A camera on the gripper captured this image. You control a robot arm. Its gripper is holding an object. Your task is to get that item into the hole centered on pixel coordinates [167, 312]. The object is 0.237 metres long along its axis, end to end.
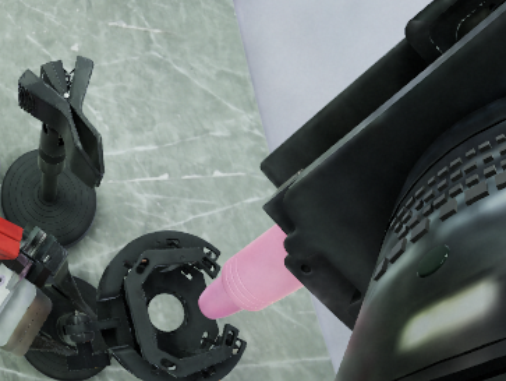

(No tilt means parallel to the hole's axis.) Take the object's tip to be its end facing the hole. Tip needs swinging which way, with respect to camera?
Away from the camera.

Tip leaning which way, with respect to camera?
Toward the camera.

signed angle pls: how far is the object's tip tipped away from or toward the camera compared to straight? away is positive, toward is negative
-15.0°

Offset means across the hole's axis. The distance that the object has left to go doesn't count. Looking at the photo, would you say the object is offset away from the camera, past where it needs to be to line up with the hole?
Yes

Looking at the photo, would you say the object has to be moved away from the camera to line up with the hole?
No

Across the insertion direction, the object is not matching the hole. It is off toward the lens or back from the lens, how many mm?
Back from the lens, 9 mm.

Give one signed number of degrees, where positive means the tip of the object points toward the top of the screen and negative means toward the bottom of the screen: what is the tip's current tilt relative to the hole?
-14.3

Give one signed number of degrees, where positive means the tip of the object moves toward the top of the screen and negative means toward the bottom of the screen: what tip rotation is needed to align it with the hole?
14.3
